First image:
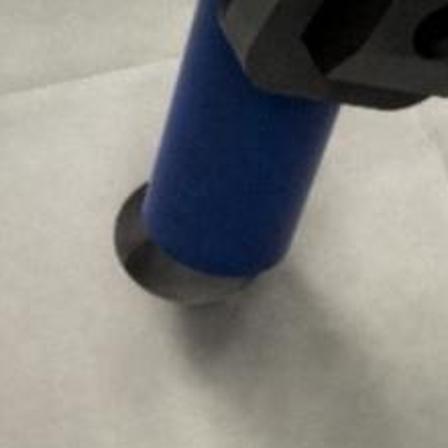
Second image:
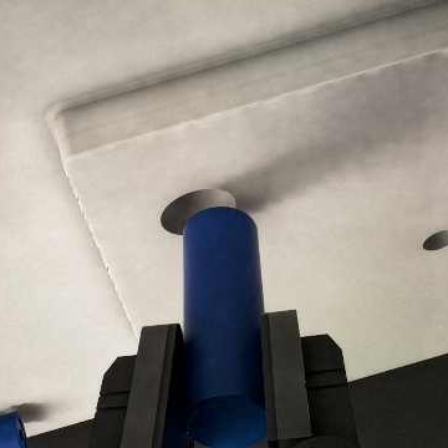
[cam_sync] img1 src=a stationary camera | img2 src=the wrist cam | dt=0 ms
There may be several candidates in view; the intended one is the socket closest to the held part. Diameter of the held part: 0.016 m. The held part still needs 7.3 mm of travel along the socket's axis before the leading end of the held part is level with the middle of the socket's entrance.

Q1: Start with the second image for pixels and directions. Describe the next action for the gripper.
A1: Tilt the held part's back end 11° to the right and 15° away from the viewer, pivoting on its leading end. Shift the held part 3.2 mm to the left and 1.4 mm away from the viewer. Then slide it straight in.
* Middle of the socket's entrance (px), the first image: (193, 235)
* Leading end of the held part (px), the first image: (218, 225)
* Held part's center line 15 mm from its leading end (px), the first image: (249, 125)
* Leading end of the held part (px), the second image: (220, 232)
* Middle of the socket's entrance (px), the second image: (198, 213)
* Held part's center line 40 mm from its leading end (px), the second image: (227, 383)
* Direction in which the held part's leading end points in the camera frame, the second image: [0.01, -0.65, 0.76]
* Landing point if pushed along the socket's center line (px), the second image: (211, 205)
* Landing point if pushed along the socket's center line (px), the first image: (215, 256)
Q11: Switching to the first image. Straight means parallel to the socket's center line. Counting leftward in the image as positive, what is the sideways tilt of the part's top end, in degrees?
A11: -9°
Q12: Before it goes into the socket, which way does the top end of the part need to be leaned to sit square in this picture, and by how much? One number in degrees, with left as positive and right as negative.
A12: 9°
